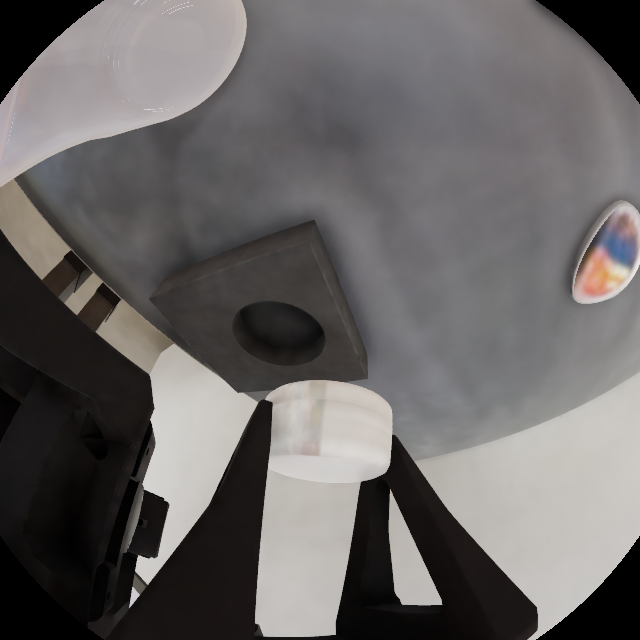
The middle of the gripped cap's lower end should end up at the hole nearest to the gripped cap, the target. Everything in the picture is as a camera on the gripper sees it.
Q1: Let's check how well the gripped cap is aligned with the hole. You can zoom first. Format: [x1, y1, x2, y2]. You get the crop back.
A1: [200, 190, 540, 530]
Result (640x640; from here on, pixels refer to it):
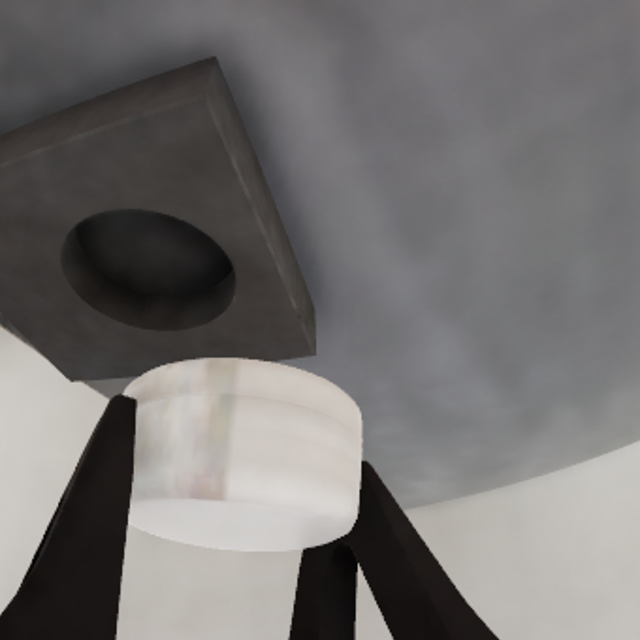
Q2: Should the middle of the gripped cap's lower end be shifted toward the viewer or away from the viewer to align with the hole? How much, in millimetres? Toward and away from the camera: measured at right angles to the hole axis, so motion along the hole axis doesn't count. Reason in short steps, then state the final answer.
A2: Leading end at (240, 418), hole at (146, 277)
Gap along the axis ≈ 38.0 mm
Pushed straight in, it lands at (252, 261)
Its miss has a component of 34.1 px toward the viewer
Scale that way ≈ 2.91 px/mm
Offset = 34.1 / 2.91 = 11.7 mm
Answer: Away, 11.7 mm
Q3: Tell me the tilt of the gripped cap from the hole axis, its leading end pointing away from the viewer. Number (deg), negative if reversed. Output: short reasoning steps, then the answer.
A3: If it were straight, the gripped cap would be seen about 64° from end-on
It's seen about 64° from end-on
Its back end leans 64 - 64 = 0°
Answer: 0
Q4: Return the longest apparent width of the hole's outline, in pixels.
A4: 179 px
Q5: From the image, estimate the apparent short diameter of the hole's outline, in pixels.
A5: 116 px
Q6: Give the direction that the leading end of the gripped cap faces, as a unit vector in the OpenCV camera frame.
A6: [0.10, -0.70, 0.71]
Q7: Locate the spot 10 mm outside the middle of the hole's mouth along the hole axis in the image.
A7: (138, 310)
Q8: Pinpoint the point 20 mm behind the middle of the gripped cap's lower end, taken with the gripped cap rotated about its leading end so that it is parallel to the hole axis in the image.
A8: (231, 527)
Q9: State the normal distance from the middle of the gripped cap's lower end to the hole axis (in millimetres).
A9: 26.2 mm
